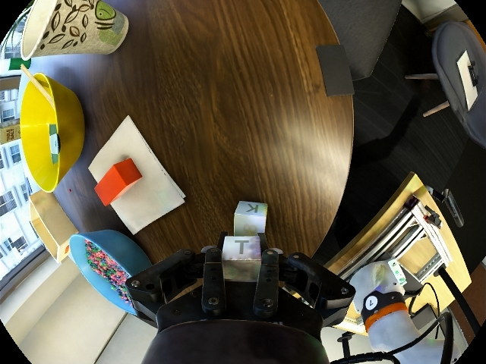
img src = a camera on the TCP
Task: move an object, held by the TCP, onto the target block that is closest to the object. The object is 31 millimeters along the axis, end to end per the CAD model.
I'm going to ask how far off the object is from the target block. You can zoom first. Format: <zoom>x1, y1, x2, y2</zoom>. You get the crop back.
<zoom>190, 180, 290, 280</zoom>
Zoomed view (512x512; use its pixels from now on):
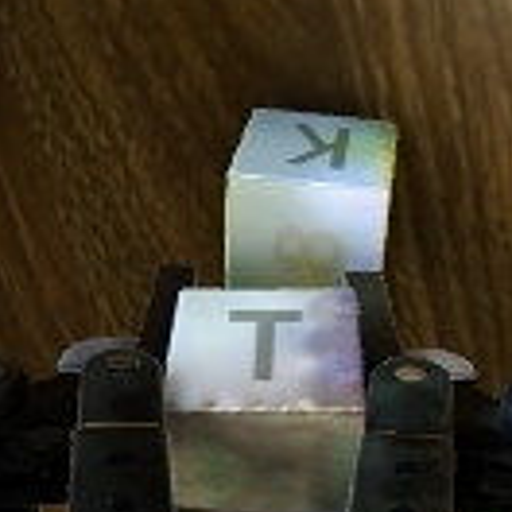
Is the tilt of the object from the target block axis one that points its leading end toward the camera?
no
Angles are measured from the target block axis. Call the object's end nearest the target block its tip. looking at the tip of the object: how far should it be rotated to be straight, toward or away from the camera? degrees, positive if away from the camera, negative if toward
-3°
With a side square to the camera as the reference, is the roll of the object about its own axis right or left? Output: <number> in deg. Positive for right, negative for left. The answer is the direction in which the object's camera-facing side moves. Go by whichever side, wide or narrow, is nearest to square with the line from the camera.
-3
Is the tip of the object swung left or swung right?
It's swung left.
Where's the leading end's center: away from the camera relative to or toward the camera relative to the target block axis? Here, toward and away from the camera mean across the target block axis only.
away
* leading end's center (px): (268, 355)
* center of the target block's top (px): (303, 250)
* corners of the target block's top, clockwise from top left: (225, 173), (390, 191), (376, 320), (224, 302)
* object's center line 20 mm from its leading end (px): (264, 433)
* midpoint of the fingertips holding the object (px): (271, 314)
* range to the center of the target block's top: 18.3 cm
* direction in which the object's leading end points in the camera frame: [0.03, -0.33, 0.95]
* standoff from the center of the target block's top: 19.8 mm
